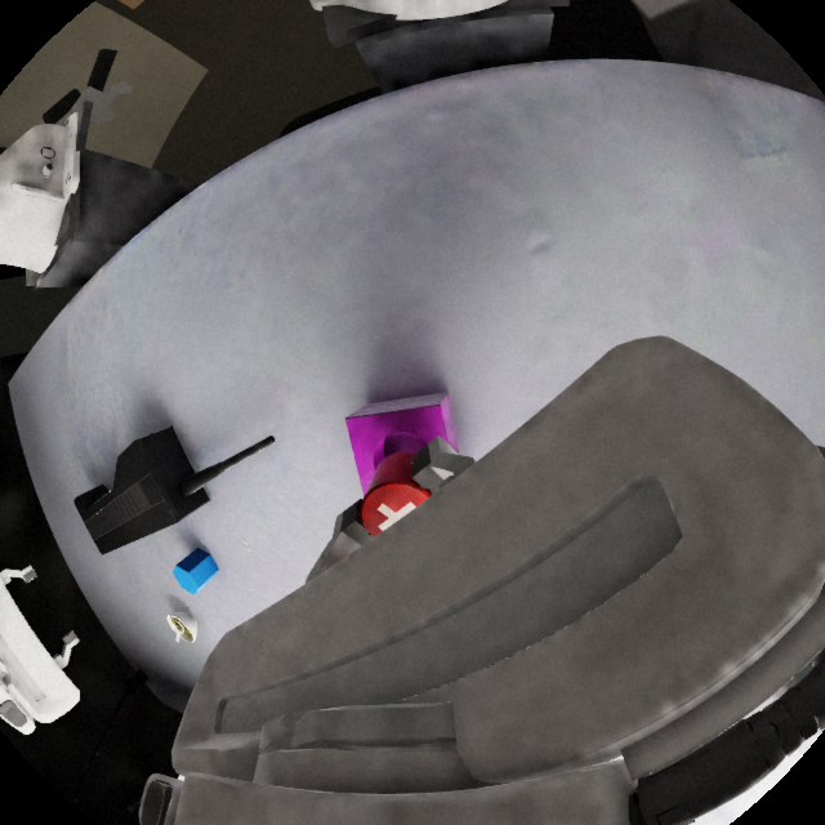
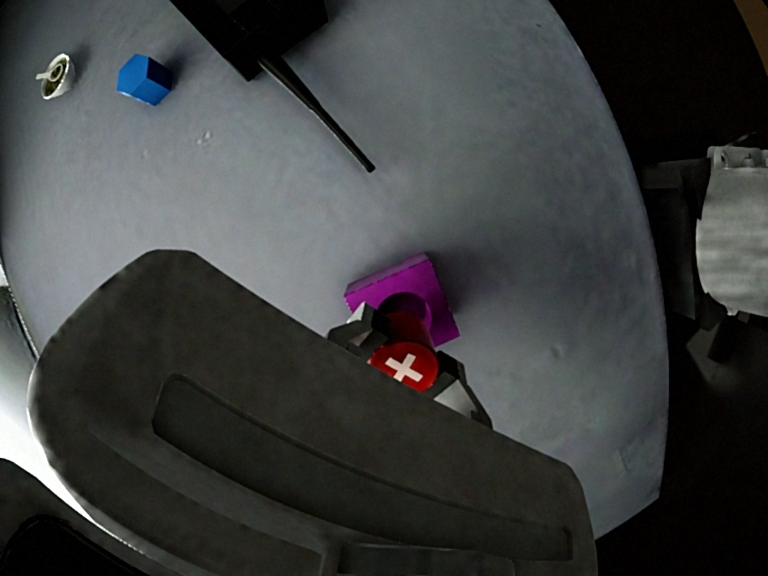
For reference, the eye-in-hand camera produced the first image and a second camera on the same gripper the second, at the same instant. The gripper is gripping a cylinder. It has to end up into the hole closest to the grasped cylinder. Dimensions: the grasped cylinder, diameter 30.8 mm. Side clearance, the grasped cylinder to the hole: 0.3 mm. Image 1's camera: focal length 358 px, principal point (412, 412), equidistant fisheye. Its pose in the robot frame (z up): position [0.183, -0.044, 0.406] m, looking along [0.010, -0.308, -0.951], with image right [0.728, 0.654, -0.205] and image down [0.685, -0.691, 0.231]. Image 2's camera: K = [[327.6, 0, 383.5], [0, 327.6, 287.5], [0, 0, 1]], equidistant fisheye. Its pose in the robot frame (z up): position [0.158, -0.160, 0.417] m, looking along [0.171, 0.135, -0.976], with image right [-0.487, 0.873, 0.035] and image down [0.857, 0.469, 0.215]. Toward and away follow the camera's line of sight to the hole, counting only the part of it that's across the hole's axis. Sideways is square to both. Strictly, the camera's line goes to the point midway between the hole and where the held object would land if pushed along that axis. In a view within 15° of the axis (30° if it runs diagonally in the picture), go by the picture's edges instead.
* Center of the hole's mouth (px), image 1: (403, 462)
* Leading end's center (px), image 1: (407, 482)
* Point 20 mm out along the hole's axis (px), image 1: (393, 478)
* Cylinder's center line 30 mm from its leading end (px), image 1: (399, 516)
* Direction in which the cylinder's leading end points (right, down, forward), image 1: [0.09, -0.26, 0.96]
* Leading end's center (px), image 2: (399, 337)
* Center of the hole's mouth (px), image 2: (403, 319)
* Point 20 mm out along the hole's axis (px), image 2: (407, 332)
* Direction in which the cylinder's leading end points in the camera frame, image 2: [-0.03, -0.33, 0.94]
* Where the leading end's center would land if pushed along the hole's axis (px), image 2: (397, 329)
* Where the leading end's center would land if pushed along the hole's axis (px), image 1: (412, 471)

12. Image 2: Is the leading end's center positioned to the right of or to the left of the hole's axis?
Left

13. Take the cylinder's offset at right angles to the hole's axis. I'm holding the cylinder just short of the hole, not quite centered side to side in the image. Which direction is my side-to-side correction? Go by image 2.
Rightward.

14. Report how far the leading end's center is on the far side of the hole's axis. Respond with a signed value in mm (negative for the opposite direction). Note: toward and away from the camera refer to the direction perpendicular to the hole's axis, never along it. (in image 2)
5

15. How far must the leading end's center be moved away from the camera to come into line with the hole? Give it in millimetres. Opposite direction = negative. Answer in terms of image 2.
-5

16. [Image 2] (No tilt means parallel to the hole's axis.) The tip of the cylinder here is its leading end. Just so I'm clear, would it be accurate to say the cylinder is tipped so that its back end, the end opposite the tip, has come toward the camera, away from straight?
No

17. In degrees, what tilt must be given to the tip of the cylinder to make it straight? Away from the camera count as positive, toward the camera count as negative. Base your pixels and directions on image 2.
+6.7°

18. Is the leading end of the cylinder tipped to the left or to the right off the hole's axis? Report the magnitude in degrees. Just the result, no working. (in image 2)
Right, 1.9°

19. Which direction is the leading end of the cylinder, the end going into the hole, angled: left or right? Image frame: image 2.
right
